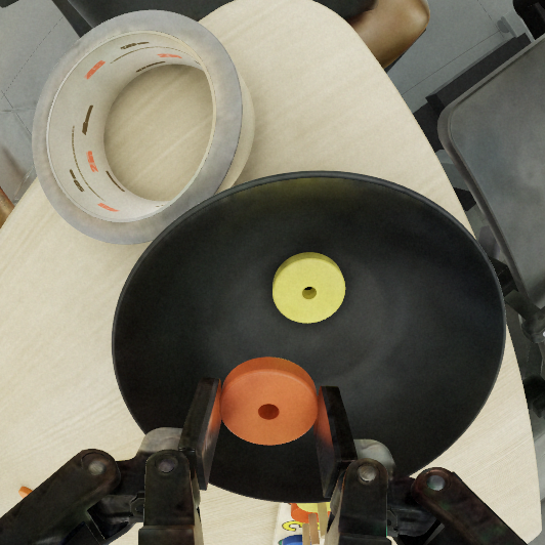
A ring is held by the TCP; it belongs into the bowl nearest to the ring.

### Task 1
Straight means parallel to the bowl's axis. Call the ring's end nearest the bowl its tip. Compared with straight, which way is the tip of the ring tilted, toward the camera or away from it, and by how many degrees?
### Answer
Away from the camera, 5°
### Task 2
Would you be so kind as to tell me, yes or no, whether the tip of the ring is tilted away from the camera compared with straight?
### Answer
Yes
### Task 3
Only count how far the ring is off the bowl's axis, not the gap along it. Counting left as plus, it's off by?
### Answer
19.0 mm
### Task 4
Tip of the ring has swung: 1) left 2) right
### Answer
1
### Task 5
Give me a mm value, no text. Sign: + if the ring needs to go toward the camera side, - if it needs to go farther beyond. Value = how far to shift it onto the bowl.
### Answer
-3.7
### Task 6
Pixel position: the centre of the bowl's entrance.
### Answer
(317, 396)
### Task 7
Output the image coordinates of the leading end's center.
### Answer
(268, 395)
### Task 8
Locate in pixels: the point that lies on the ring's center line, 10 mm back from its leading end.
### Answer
(268, 411)
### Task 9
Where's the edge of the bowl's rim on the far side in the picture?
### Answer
(314, 501)
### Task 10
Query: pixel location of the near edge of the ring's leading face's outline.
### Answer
(265, 355)
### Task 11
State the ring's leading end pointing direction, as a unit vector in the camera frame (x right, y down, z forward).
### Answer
[-0.02, -0.25, 0.97]
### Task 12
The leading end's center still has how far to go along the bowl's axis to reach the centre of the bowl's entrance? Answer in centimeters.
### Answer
0.22 cm
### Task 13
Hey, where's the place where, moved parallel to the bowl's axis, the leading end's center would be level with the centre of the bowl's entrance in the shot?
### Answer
(269, 391)
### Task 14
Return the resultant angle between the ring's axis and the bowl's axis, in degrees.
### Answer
5 degrees
